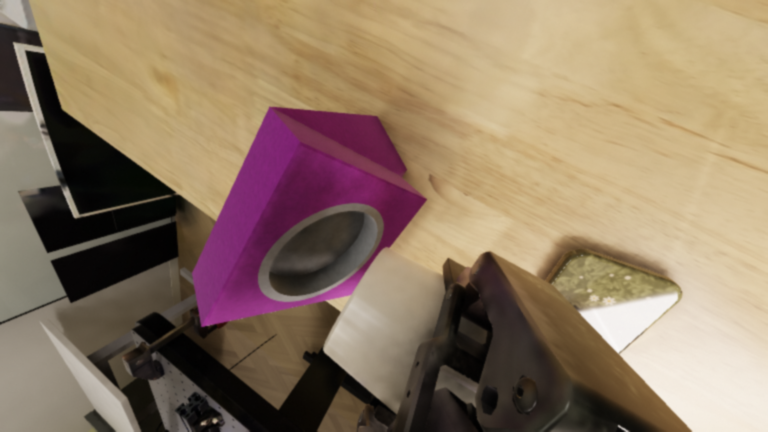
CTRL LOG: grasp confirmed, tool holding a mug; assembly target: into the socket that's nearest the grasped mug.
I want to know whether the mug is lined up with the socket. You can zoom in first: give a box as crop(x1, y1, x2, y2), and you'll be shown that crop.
crop(140, 112, 460, 432)
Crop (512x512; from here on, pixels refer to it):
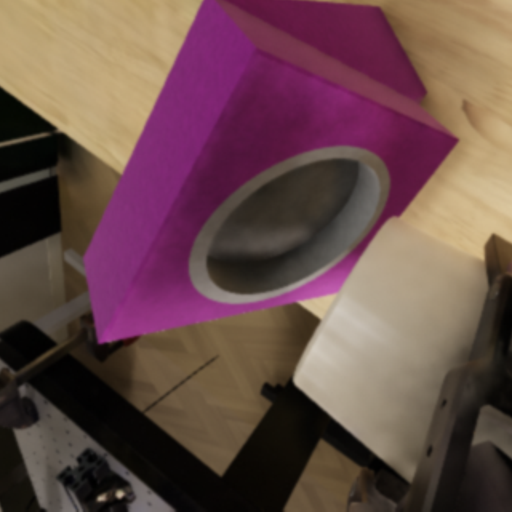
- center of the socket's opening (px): [304, 231]
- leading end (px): [347, 291]
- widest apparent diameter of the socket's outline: 195 px
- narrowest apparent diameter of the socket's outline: 101 px
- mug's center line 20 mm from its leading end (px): [391, 320]
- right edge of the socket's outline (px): [379, 182]
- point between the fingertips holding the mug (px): [458, 313]
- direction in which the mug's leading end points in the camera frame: [-0.86, -0.50, 0.14]
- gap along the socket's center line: 26.7 mm
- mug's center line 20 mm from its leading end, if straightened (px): [376, 336]
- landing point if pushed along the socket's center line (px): [314, 241]
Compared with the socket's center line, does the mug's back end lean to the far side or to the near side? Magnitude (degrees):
16.6 degrees to the far side
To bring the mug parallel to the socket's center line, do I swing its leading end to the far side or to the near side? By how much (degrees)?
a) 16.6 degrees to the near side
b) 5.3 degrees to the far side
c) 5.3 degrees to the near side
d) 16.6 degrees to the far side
d
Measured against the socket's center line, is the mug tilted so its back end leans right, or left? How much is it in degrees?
23.2 degrees right
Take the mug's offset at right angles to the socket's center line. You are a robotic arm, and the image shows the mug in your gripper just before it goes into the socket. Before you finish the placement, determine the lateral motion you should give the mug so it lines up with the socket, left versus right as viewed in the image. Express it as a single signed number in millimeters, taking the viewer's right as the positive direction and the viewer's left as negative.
-1.1 mm
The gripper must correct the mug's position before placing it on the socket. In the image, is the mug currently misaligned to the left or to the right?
To the right
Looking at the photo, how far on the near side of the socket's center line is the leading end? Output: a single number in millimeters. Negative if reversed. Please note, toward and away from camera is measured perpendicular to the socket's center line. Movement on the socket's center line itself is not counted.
-10.8
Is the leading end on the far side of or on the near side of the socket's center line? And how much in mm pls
10.8 mm to the far side
